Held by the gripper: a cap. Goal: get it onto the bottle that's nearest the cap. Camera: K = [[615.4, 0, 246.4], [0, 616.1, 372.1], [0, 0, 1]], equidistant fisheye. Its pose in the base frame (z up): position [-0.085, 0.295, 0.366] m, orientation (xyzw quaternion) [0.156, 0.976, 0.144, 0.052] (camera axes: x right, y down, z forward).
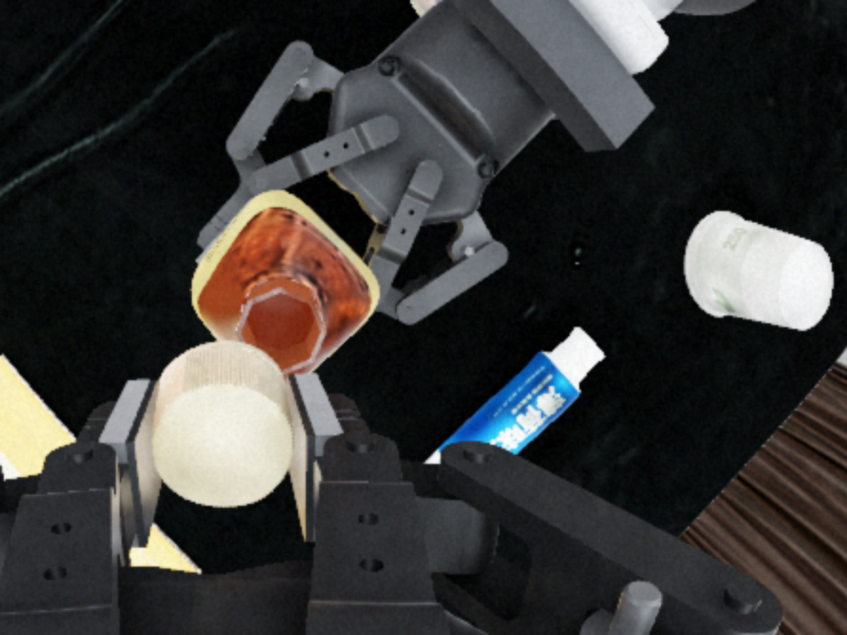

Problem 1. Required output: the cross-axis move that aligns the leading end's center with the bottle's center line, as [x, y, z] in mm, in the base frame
[-16.6, -6.0, 0.0]

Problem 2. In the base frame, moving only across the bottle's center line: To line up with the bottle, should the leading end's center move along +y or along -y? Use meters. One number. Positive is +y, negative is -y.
-0.006

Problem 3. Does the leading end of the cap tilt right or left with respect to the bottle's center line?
Left

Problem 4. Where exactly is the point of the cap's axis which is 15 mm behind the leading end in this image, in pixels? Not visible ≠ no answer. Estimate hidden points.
(222, 426)

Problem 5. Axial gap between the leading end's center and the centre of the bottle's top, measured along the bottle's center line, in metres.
Unclear when looking along the axis: roughly 0.009 to 0.027 m. A side view would settle it.

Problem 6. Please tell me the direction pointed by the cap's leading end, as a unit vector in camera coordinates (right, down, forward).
[-0.03, -0.38, 0.93]

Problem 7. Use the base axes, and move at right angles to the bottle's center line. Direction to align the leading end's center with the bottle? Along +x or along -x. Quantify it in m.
0.017 m -x

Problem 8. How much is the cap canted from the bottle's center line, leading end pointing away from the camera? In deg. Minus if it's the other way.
-4

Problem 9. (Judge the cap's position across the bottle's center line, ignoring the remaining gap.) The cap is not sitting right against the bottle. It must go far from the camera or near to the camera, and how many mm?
Near to the camera, by 13 mm.

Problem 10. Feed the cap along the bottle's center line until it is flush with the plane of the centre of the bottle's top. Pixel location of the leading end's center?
(230, 370)

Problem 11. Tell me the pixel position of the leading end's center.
(222, 398)

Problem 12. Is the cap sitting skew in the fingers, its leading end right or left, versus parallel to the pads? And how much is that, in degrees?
0°

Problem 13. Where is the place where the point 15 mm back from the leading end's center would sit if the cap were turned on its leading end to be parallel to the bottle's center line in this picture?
(215, 421)
